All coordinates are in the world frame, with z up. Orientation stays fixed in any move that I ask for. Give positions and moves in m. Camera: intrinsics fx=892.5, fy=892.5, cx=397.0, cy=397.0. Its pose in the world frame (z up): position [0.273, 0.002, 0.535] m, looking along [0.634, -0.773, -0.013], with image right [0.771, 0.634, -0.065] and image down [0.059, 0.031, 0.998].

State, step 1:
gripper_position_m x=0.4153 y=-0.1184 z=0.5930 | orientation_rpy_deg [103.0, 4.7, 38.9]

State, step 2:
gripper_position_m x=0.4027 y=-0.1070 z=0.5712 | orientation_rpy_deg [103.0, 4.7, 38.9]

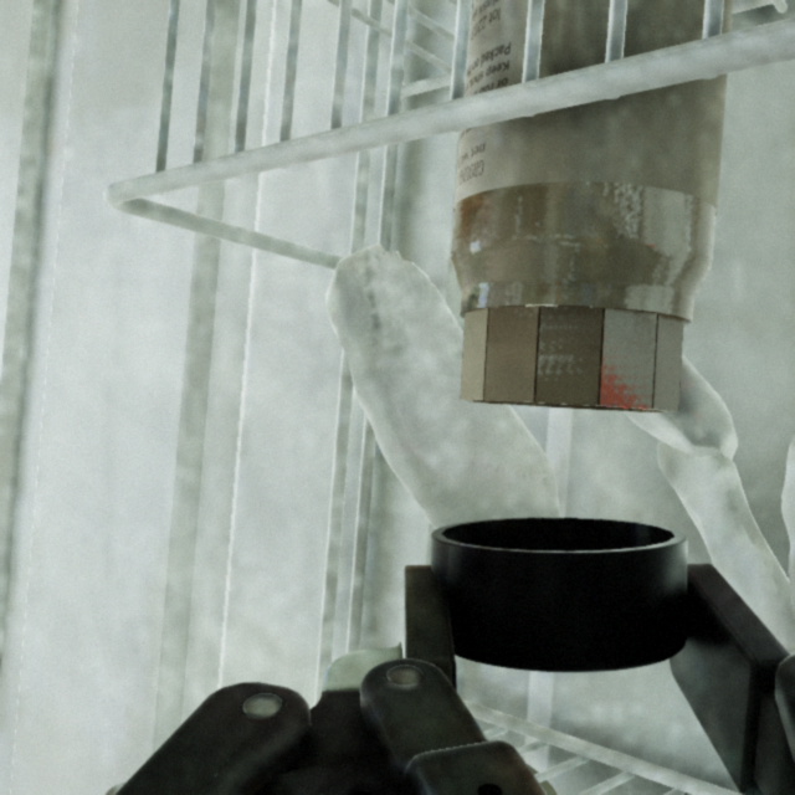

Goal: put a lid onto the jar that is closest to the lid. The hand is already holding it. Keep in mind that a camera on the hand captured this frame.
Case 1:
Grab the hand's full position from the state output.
x=0.4027 y=-0.1070 z=0.5712
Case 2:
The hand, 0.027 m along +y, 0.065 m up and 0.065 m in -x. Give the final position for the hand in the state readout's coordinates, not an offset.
x=0.3377 y=-0.0800 z=0.6362
